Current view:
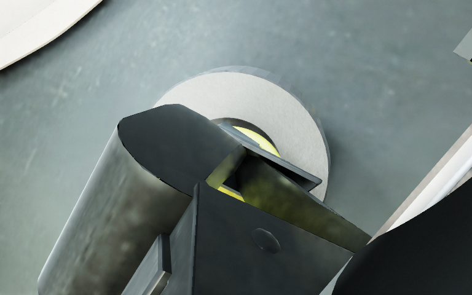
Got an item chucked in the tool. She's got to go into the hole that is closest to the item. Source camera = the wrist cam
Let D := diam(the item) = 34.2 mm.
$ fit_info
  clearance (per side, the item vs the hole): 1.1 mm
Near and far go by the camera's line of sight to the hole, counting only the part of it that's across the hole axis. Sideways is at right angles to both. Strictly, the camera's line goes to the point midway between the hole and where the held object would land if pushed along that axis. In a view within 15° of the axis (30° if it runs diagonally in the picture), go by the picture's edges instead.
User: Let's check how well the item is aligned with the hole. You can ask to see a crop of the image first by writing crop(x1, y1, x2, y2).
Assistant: crop(170, 50, 380, 260)
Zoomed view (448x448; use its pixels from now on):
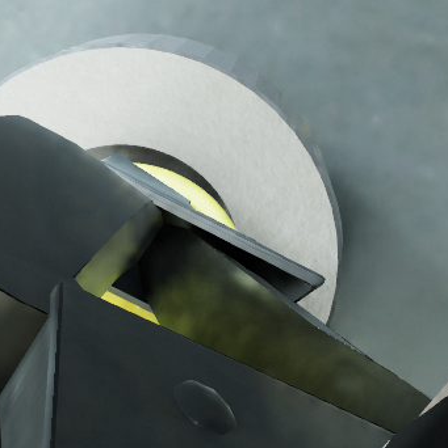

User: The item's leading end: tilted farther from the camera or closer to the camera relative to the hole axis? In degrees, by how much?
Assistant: 4° closer

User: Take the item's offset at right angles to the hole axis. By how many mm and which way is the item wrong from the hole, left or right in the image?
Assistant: 2.4 mm right

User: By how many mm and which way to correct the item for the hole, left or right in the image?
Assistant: 2.4 mm left

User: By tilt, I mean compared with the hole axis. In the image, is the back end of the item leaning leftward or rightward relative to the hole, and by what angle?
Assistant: Leftward, 3°

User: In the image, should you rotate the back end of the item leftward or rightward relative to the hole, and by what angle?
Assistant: Rightward, 3°

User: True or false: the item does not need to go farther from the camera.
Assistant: False

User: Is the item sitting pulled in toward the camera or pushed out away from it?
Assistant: Pulled in toward the camera, 1.7 mm.

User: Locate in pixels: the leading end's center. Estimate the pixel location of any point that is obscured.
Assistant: [133, 274]

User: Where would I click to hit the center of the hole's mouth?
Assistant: [124, 259]

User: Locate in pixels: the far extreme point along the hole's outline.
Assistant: [75, 353]

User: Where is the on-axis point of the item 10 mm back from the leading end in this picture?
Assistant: [117, 299]

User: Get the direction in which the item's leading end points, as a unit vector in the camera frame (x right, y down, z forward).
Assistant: [0.21, -0.28, 0.94]

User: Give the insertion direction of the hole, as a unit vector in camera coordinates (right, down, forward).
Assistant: [0.14, -0.23, 0.96]

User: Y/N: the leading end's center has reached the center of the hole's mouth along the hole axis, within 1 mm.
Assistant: no

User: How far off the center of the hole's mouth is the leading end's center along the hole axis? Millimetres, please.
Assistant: 9.2 mm

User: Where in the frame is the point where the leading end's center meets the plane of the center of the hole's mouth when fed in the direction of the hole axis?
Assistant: [142, 257]

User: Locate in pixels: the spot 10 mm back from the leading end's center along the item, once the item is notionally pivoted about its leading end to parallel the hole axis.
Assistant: [123, 296]
